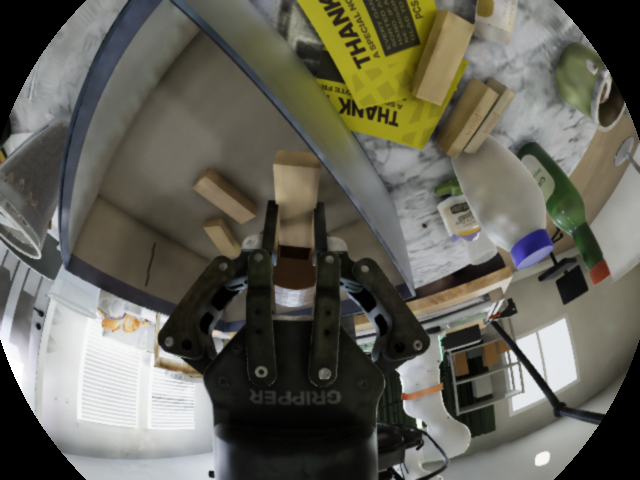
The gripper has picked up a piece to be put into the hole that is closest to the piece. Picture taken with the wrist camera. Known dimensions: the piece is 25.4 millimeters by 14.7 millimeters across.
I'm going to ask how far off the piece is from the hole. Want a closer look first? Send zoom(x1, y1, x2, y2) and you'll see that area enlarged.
zoom(210, 120, 370, 280)
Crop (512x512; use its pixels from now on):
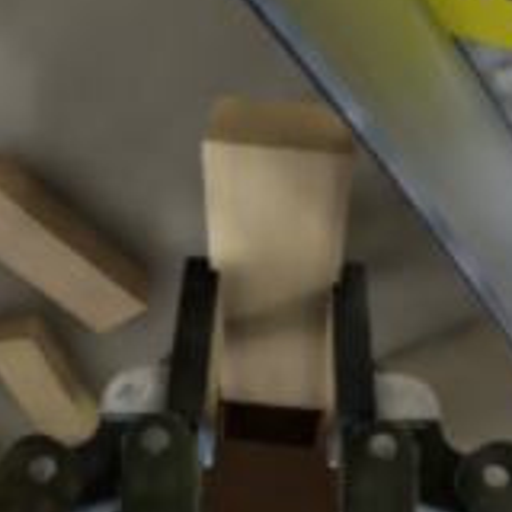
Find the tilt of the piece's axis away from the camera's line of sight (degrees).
35°
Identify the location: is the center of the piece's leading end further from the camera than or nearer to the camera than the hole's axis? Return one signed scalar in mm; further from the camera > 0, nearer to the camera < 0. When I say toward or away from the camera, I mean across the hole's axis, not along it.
+3.2
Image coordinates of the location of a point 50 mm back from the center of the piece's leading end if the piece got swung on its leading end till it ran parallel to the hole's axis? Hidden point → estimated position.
[296, 237]
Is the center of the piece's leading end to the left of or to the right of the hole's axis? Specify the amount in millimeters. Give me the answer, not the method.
Left, 0.5 mm
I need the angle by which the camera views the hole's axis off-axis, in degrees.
32°
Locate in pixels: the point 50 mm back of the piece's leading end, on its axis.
[279, 233]
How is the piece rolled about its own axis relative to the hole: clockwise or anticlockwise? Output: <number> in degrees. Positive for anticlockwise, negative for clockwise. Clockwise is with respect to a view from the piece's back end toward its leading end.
-2
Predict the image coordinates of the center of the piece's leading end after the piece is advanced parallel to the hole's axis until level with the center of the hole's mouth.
[272, 406]
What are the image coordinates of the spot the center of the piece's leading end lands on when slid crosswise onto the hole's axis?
[276, 392]
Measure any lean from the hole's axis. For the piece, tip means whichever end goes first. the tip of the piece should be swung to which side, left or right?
left
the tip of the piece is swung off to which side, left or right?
right
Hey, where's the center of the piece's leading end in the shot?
[276, 381]
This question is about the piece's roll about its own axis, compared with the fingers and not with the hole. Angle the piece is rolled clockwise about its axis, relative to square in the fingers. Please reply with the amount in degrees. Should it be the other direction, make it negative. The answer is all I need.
+5
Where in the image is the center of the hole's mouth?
[273, 416]
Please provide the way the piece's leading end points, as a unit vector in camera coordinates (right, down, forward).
[-0.09, 0.58, 0.81]
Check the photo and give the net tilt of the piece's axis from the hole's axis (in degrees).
4°
